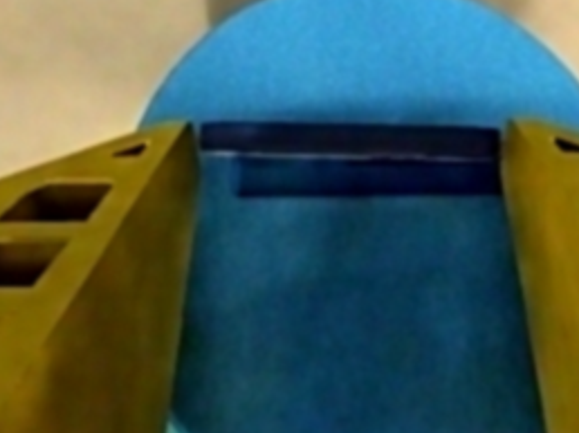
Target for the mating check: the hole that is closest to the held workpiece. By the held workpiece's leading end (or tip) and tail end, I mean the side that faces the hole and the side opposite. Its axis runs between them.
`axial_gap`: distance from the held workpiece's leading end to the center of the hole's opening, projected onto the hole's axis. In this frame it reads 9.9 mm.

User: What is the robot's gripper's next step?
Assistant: Tilt the held workpiece's tail end 21° away from the viewer, pivoting on its leading end. Shift the held workpiece 4.7 mm to the right. Then guide it straight in.
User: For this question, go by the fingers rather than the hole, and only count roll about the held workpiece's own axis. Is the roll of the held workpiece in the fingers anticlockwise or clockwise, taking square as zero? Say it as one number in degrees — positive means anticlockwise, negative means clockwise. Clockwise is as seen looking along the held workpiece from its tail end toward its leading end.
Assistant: -1
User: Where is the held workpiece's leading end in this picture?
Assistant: x=347, y=145
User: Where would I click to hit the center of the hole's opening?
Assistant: x=372, y=168
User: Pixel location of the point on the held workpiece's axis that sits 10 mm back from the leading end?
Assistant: x=348, y=142
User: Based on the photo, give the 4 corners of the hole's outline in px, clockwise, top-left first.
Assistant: x=233, y=144, x=510, y=141, x=522, y=195, x=226, y=197
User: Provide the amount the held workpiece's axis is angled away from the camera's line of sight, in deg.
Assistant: 3
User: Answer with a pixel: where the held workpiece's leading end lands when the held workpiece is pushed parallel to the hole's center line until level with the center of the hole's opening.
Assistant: x=348, y=167
